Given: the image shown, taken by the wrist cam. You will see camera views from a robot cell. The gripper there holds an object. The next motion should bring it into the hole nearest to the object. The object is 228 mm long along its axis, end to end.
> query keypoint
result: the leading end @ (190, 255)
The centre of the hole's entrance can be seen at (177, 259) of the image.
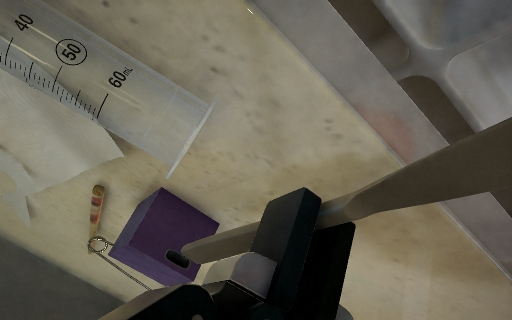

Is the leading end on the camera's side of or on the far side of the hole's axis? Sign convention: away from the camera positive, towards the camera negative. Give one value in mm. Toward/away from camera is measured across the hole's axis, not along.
-5.5
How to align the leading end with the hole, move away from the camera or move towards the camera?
Away
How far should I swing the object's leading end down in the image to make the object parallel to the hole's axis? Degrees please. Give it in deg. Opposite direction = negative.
-0.2
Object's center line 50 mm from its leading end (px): (237, 241)
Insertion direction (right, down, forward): [-0.54, 0.31, 0.78]
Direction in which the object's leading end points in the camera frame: [-0.54, 0.32, 0.78]
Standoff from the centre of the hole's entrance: 30.7 mm
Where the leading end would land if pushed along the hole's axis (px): (169, 261)
